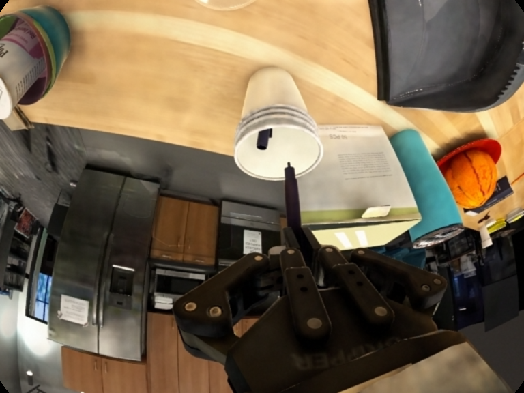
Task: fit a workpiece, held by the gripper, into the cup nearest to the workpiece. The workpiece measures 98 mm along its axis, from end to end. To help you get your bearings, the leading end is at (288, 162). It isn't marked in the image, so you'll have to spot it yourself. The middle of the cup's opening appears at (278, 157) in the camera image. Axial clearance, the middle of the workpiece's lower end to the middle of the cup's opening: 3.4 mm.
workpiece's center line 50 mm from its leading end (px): (293, 215)
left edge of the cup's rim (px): (238, 162)
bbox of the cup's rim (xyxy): [237, 127, 319, 179]
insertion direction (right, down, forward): [-0.03, -0.88, 0.47]
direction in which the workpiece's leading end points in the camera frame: [-0.02, -0.91, 0.41]
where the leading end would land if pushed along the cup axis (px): (288, 159)
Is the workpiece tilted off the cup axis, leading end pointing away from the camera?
no
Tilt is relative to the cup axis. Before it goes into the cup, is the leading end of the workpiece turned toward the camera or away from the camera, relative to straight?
toward
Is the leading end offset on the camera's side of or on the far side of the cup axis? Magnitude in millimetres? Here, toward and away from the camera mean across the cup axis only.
far side, 3.9 mm
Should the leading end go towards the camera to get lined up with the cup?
yes
